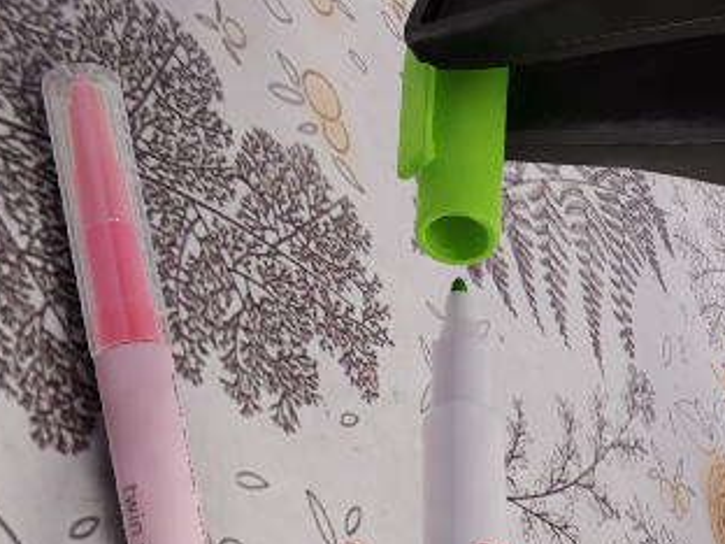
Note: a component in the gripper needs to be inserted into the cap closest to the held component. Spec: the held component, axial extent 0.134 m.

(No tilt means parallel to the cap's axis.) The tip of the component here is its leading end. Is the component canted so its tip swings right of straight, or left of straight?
Left
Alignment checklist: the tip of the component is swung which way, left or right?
left
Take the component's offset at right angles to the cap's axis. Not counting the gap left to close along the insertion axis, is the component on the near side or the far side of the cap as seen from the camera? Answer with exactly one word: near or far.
far
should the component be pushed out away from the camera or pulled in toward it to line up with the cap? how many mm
pulled in toward the camera, 4.3 mm
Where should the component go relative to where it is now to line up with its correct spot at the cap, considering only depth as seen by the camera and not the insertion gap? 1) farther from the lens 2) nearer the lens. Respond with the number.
2
